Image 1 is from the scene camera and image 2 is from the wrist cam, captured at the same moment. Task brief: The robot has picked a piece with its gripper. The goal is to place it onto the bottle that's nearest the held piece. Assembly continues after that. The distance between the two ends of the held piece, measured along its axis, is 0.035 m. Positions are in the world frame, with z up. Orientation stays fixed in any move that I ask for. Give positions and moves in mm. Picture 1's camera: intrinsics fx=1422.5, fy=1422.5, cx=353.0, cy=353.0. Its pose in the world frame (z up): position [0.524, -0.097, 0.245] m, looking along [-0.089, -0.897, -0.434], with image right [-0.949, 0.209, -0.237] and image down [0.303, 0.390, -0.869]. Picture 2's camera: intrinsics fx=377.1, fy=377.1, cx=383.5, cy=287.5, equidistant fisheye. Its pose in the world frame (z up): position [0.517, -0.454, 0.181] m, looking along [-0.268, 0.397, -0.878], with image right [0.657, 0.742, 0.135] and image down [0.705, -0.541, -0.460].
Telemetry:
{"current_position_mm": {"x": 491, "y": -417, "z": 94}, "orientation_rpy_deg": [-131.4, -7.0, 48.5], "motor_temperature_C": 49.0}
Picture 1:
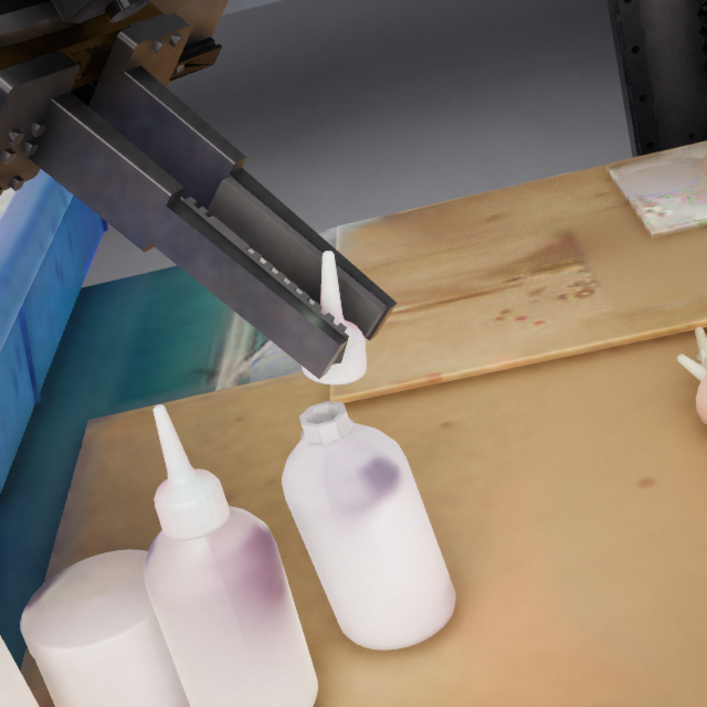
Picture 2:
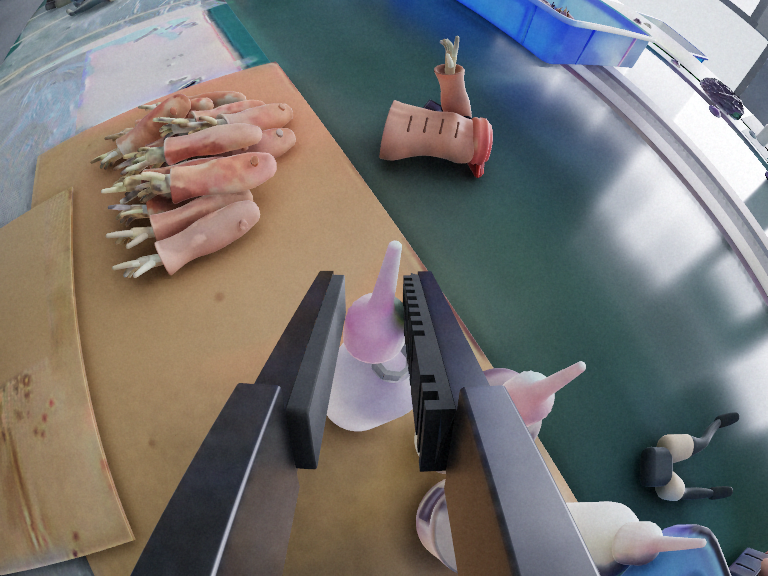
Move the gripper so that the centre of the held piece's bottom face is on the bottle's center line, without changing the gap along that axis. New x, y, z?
{"x": 497, "y": -413, "z": 94}
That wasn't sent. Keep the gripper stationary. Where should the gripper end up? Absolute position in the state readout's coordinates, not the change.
{"x": 491, "y": -417, "z": 94}
